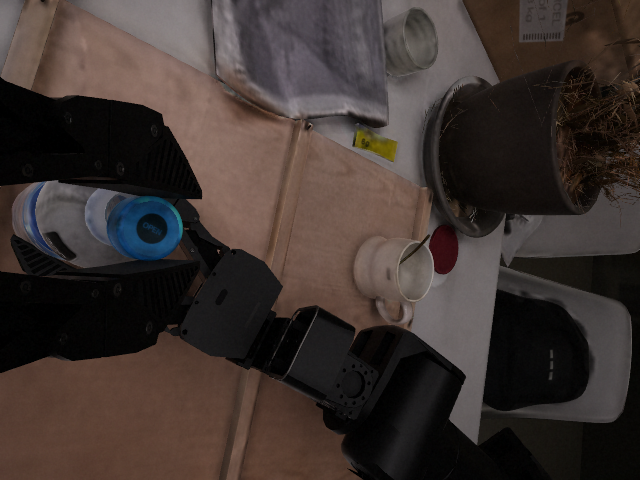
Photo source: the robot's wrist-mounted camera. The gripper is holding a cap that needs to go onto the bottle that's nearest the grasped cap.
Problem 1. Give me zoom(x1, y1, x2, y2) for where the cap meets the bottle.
zoom(50, 160, 190, 300)
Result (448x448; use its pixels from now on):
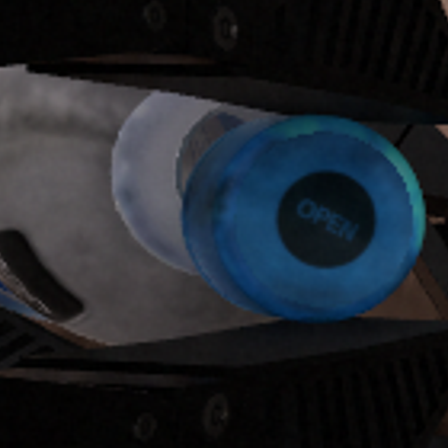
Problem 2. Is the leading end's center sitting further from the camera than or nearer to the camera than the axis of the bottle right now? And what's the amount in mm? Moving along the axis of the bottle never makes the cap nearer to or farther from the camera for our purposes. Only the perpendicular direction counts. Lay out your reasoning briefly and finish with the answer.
Leading end at (289, 216), bottle at (257, 175)
Gap along the axis ≈ 3.3 mm
Pushed straight on, it lands at (282, 216)
Its miss has a component of 23.7 px further from the camera
Scale that way ≈ 6.75 px/mm
Offset = 23.7 / 6.75 = 3.5 mm
=> further, 3.5 mm
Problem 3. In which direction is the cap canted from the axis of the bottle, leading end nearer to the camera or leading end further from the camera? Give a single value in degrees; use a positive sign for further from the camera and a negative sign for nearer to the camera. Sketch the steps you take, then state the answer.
If it were straight, the cap would be seen about 18° from end-on
It's seen about 17° from end-on
Its back end leans 18 - 17 = 1° nearer to the camera, so its leading end points further from the camera
=> +1
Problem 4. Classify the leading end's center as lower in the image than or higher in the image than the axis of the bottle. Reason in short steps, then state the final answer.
Leading end at (289, 216), bottle at (257, 175)
Gap along the axis ≈ 3.3 mm
Pushed straight on, it lands at (282, 216)
Its miss has a component of 40.7 px toward the bottom of the picture
Scale that way ≈ 6.48 px/mm
Offset = 40.7 / 6.48 = 6.3 mm
=> lower
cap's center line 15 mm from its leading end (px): (322, 219)
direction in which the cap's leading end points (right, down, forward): [-0.65, -0.05, 0.76]
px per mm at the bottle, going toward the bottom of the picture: 6.5
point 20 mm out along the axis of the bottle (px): (302, 173)
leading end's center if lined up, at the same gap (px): (264, 175)
